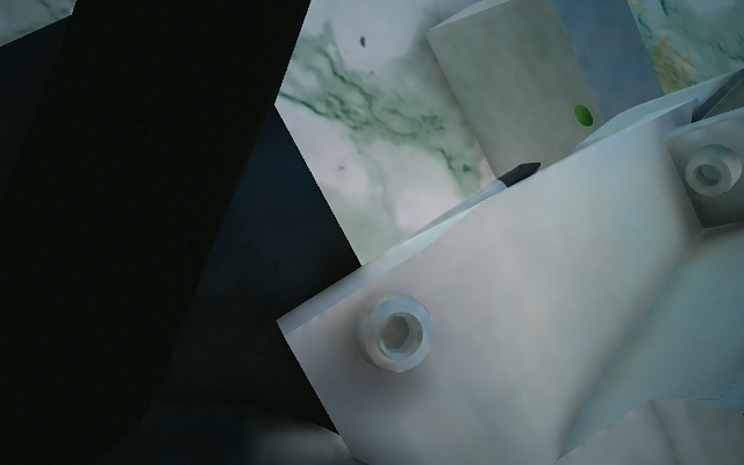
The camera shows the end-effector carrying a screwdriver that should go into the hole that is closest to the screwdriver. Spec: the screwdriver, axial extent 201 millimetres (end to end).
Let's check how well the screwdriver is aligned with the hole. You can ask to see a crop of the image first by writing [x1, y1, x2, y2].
[420, 70, 630, 280]
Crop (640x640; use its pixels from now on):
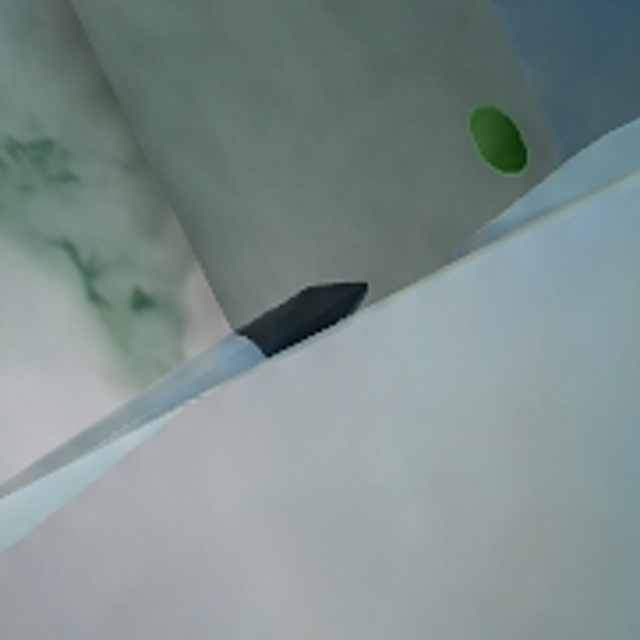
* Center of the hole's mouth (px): (498, 140)
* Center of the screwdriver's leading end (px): (364, 286)
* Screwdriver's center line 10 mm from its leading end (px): (286, 338)
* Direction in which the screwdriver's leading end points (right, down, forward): [0.76, -0.48, 0.43]
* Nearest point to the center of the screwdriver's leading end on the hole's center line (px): (335, 250)
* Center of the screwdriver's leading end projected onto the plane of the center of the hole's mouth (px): (527, 175)
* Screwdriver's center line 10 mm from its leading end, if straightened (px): (277, 345)

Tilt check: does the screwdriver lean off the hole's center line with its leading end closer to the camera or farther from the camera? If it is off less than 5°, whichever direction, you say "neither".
Farther

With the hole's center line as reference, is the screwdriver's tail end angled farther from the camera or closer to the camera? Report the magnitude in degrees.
10° closer
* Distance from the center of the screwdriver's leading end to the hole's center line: 4.1 mm
